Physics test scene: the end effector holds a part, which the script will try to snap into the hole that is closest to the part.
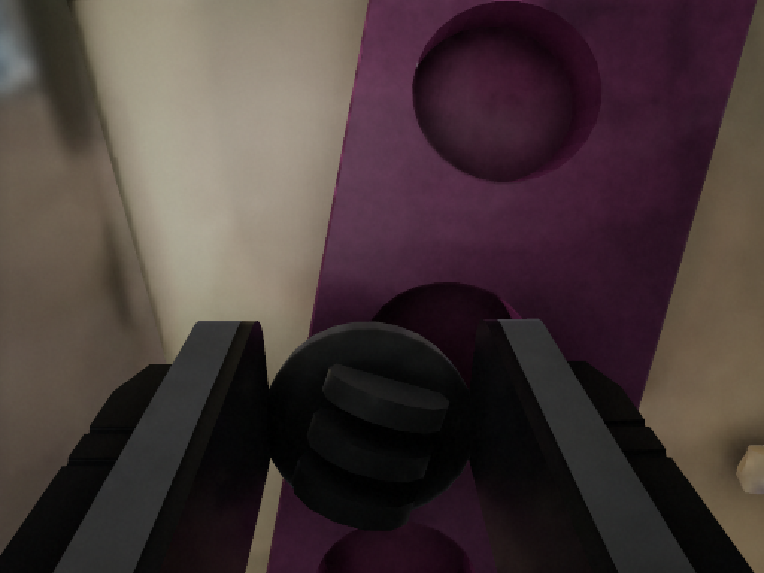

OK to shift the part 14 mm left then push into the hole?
No. That move goes the wrong way. Swing the part's rear end 5 degrees farther from the camera, pivoting on its leading end. Move the part 14 mm right. Then slide it straight in.
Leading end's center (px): (369,406)
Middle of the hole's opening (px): (447,360)
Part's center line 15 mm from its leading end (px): (370,444)
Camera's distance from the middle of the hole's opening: 9.2 cm
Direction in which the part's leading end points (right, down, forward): [-0.03, -0.08, 1.00]
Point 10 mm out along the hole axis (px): (456,380)
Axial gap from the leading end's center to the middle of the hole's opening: 13 mm
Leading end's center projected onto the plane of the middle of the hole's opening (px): (369,377)
